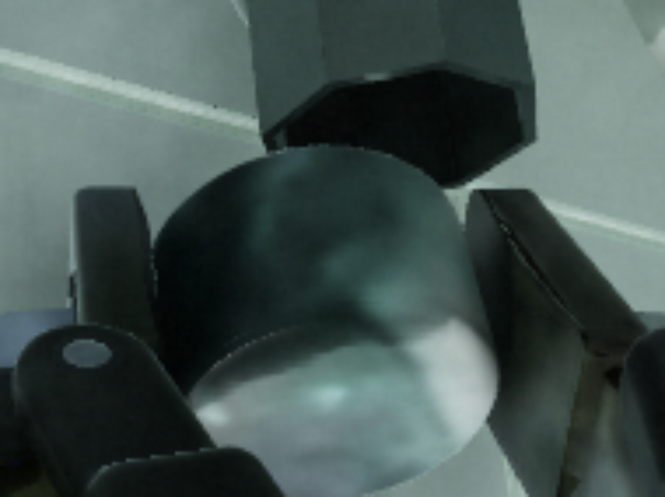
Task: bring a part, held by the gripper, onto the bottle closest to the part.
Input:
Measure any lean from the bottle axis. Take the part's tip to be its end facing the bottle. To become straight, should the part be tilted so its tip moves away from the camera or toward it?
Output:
It should be tilted so its tip moves toward the camera.

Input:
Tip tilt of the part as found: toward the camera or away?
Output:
As found, the tip is tilted 16° away from the camera.

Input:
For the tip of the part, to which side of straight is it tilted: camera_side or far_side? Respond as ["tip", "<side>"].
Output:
["tip", "far_side"]

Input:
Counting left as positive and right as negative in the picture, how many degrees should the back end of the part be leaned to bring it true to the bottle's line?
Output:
4°

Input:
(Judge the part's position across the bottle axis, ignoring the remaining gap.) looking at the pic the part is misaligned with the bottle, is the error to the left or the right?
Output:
to the left

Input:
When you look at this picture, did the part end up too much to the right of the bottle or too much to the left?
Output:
left

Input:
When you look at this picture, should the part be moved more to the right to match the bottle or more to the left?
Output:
right

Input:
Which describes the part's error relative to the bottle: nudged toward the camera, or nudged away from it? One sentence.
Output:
It's nudged away from the camera.
